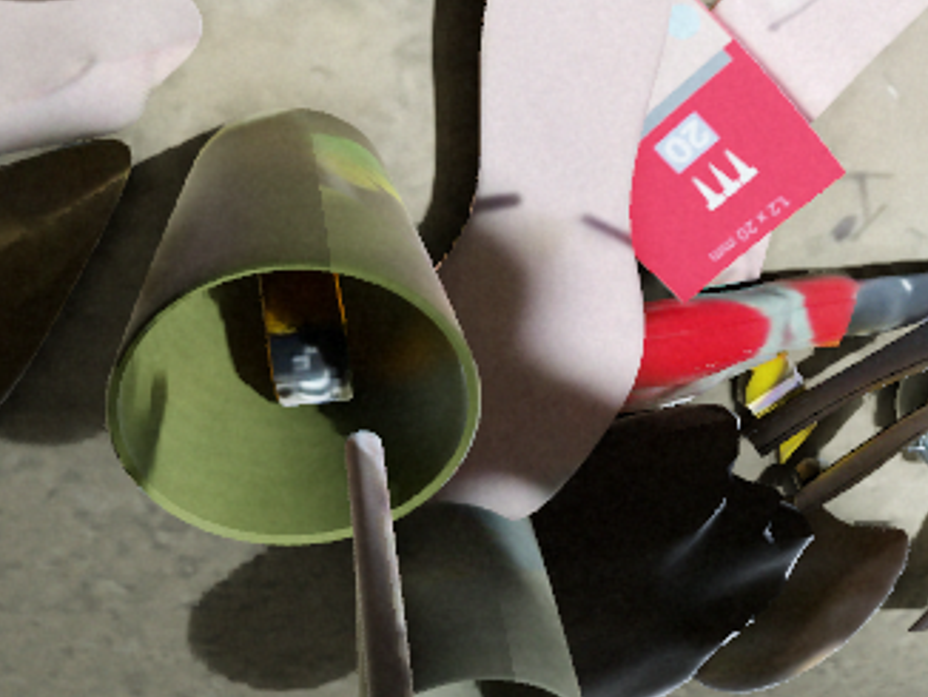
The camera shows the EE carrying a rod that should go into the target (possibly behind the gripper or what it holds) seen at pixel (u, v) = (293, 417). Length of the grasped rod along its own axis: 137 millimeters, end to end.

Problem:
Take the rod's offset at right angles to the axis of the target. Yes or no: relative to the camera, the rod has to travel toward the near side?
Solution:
No
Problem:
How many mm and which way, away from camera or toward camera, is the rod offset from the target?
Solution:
14.1 mm toward the camera.
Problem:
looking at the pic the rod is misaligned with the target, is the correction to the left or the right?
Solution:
to the left
